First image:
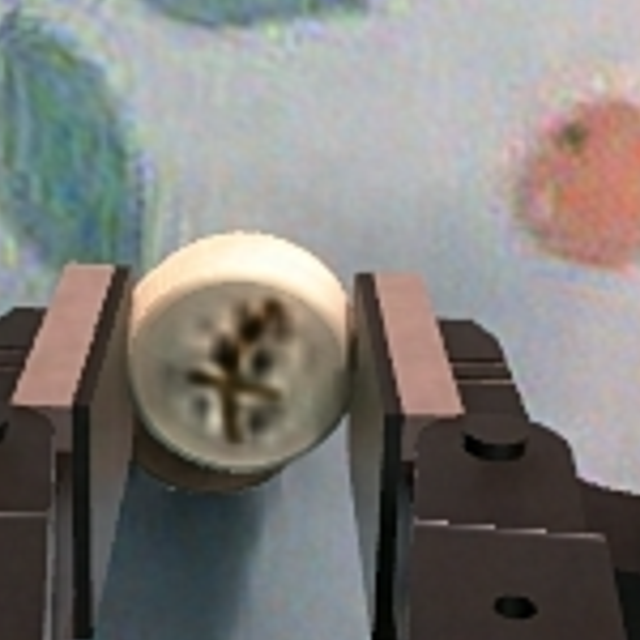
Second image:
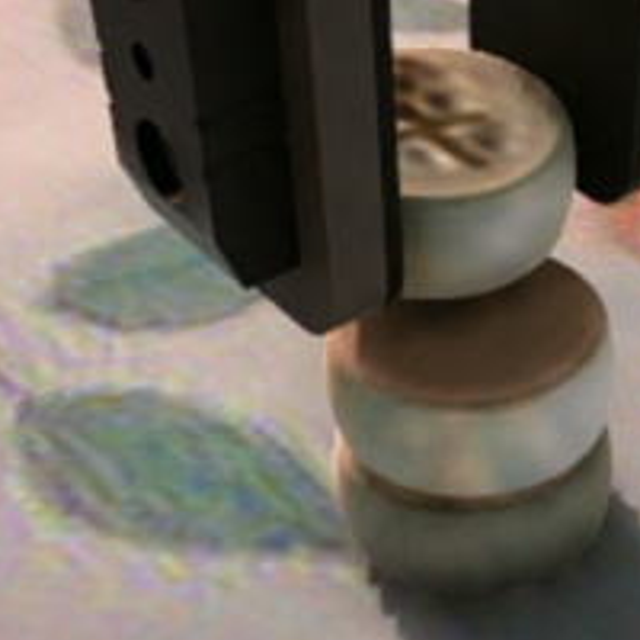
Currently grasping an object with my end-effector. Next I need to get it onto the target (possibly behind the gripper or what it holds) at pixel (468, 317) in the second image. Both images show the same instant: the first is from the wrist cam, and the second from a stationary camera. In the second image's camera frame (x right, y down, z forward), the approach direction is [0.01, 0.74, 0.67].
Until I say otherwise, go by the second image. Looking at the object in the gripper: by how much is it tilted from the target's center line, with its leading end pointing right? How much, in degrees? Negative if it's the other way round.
-4
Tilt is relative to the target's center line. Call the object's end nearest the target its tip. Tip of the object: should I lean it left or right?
Right.
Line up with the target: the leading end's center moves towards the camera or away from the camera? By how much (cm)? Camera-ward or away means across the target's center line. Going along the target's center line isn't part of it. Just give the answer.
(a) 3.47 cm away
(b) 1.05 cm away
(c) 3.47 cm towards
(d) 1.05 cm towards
d
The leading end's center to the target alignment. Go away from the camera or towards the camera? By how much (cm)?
1.05 cm towards
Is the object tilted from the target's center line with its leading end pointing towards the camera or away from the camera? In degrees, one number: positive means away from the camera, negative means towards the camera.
4
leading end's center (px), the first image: (243, 330)
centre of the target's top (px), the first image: (209, 403)
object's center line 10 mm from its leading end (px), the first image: (240, 375)
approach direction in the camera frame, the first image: [0.03, -0.27, 0.96]
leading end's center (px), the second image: (427, 216)
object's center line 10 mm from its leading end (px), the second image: (429, 119)
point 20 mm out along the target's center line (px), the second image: (458, 106)
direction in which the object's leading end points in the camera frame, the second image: [-0.06, 0.70, 0.71]
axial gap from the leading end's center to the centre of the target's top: 0.32 cm
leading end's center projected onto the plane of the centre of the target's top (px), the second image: (429, 247)
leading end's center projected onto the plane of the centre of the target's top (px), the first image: (244, 319)
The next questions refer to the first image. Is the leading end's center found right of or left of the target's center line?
right
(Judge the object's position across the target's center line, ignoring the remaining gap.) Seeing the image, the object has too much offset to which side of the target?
The right
